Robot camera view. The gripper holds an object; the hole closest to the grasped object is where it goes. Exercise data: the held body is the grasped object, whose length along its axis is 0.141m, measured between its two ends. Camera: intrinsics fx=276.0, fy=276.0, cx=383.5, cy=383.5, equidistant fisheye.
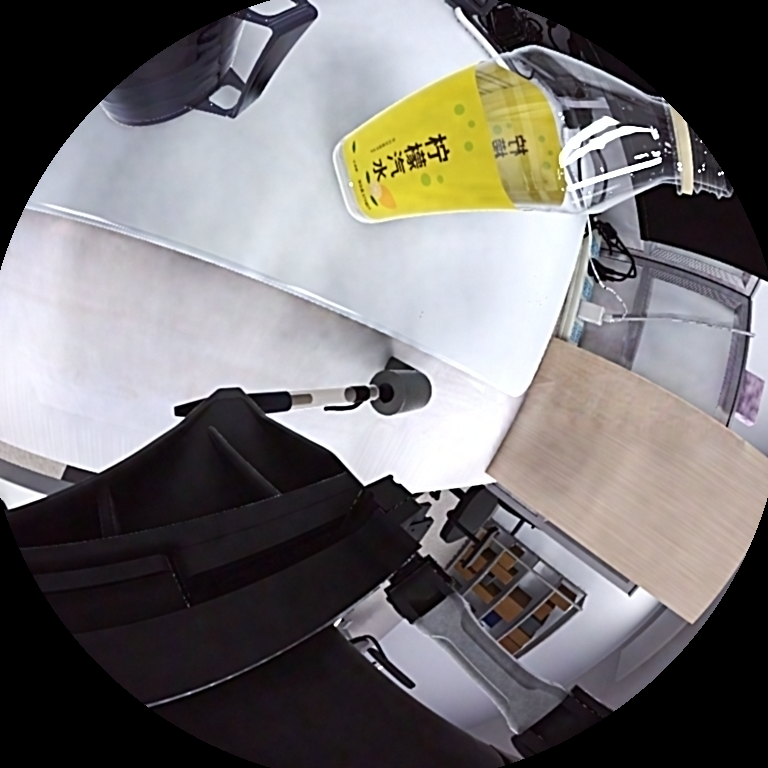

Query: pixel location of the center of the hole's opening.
(385, 393)
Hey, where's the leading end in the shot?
(382, 391)
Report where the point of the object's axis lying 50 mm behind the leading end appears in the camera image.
(331, 396)
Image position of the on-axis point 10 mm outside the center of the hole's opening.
(377, 394)
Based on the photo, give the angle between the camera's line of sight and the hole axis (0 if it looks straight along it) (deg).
36 deg
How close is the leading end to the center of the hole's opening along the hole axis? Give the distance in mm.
0.5 mm
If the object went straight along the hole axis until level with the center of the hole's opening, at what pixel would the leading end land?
(382, 391)
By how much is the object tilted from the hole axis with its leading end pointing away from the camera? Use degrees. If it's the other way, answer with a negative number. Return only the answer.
-1
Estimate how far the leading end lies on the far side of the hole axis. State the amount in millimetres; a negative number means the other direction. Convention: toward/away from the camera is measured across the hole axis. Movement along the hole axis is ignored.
2.6
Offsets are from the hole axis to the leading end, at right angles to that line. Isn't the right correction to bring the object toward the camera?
Yes
